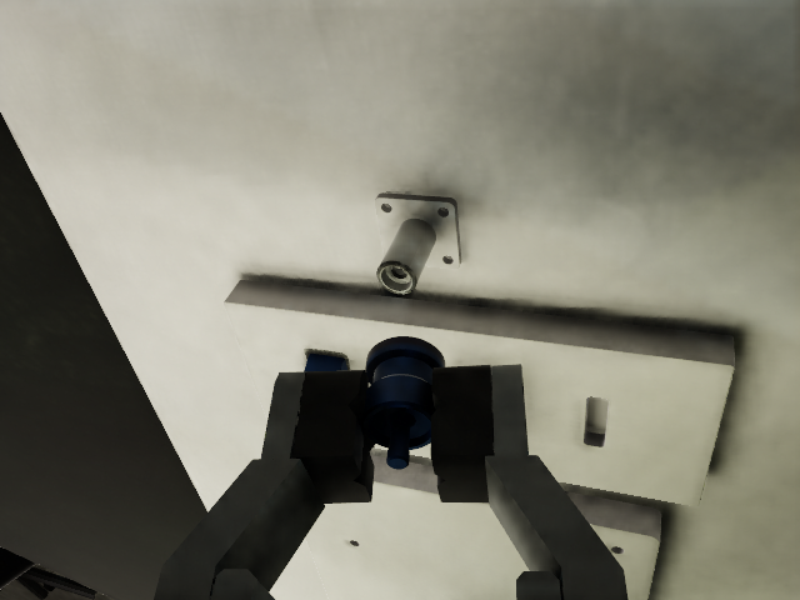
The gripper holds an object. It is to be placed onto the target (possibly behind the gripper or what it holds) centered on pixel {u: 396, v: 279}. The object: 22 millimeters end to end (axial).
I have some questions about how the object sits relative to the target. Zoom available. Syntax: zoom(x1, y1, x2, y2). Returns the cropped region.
zoom(330, 220, 630, 520)
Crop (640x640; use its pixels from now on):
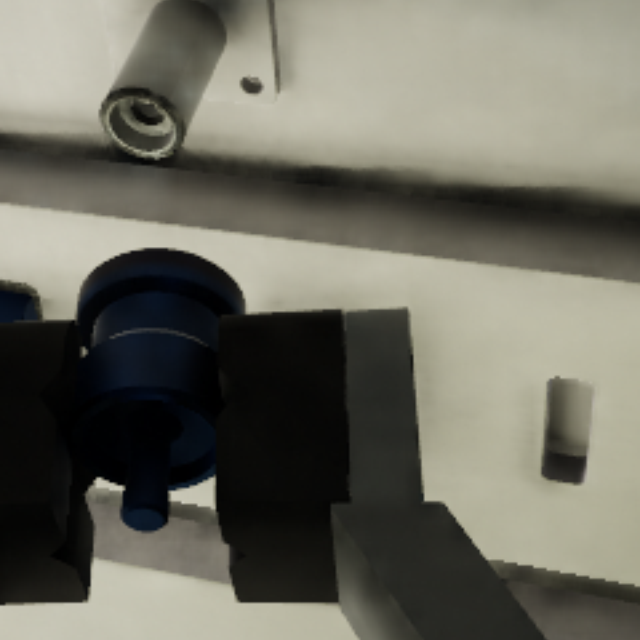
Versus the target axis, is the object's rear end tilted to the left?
No
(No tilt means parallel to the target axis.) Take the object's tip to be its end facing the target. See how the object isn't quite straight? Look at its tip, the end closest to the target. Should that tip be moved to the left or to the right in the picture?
Right
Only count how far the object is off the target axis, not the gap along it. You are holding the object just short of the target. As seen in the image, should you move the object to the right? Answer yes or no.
No
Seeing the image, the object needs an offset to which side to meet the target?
The left
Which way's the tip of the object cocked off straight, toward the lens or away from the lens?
Away
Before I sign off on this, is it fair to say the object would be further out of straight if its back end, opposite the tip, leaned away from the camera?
No
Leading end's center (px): (162, 303)
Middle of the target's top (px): (141, 126)
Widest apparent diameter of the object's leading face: 168 px
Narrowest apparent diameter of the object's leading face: 114 px
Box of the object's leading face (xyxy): [78, 243, 246, 359]
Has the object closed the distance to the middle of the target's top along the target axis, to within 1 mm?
No
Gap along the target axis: 19 mm
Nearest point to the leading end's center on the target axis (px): (74, 263)
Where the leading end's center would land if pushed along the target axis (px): (220, 162)
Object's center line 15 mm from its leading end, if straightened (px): (105, 440)
